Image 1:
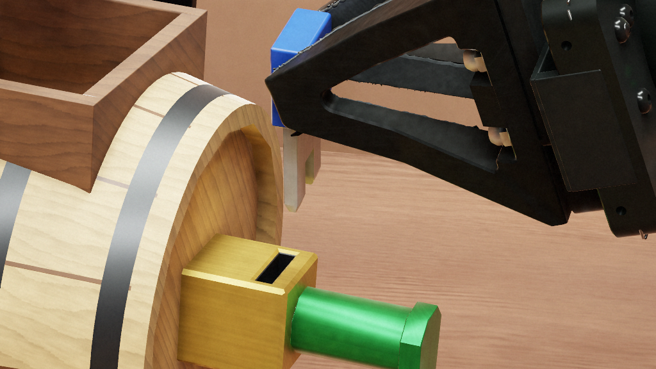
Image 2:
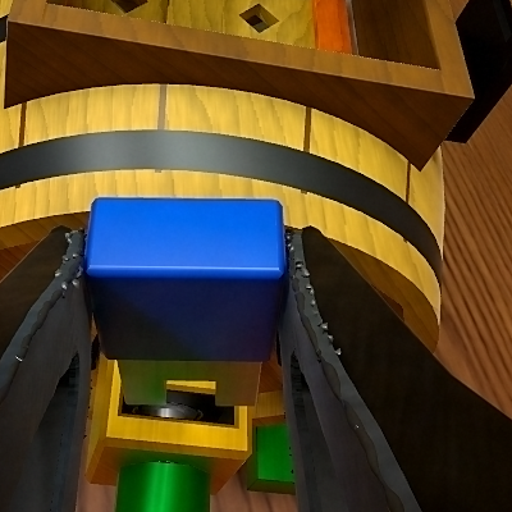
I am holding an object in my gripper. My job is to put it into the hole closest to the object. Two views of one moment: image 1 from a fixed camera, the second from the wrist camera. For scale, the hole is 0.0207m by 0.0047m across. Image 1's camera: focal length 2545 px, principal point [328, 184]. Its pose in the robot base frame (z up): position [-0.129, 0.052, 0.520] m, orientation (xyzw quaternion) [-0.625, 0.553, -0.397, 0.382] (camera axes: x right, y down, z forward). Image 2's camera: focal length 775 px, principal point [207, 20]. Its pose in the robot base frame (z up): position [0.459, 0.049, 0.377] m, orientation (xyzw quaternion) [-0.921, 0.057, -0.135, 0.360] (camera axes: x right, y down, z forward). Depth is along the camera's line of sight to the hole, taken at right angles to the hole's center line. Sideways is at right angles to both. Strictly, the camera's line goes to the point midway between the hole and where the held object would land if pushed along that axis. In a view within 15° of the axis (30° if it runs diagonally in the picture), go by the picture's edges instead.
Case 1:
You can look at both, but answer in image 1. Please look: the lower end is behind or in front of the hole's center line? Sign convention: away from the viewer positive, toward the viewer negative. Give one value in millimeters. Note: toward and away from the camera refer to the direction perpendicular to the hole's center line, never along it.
-4.0
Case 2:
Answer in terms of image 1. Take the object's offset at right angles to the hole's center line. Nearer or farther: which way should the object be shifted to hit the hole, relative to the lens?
Farther
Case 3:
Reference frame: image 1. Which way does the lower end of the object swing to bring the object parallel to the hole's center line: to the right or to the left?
left
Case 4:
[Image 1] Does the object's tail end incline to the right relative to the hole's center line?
no
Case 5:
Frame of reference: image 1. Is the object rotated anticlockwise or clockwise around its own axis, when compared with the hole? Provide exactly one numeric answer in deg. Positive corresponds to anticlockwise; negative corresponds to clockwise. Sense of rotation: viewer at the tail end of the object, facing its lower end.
1
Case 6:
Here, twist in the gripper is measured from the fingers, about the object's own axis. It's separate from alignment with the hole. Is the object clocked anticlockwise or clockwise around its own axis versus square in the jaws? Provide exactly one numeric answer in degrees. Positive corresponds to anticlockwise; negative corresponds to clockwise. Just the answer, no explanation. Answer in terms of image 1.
-1
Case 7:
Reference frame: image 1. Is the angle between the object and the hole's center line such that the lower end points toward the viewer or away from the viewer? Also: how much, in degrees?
away, 11°
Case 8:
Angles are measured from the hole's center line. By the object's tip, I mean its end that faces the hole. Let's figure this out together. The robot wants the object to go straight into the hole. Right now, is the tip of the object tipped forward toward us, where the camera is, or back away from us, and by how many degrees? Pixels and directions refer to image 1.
Back away from us, 11 degrees.
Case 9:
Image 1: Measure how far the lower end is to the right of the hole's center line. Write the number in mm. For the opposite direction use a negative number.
5.9
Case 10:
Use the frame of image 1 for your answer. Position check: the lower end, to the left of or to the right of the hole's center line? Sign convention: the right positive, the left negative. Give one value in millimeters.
5.9
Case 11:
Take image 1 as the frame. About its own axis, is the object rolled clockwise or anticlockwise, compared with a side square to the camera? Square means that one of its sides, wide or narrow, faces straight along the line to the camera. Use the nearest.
clockwise
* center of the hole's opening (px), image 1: [275, 265]
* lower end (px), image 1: [302, 194]
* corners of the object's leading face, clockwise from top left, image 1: [308, 174], [318, 176], [297, 214], [286, 212]
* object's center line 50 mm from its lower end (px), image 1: [301, 32]
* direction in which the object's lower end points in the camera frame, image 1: [0.00, 0.83, 0.56]
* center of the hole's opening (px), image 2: [179, 403]
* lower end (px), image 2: [191, 398]
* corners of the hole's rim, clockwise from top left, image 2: [123, 381], [236, 394], [236, 425], [120, 413]
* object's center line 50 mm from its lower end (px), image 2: [185, 236]
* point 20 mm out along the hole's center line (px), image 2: [201, 363]
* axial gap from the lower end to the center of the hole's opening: 23.5 mm
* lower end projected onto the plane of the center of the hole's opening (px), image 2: [165, 442]
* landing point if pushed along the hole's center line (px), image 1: [296, 273]
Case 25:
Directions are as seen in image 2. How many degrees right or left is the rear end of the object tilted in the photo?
11° left.
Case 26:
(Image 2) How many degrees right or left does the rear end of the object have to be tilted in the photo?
11° right.
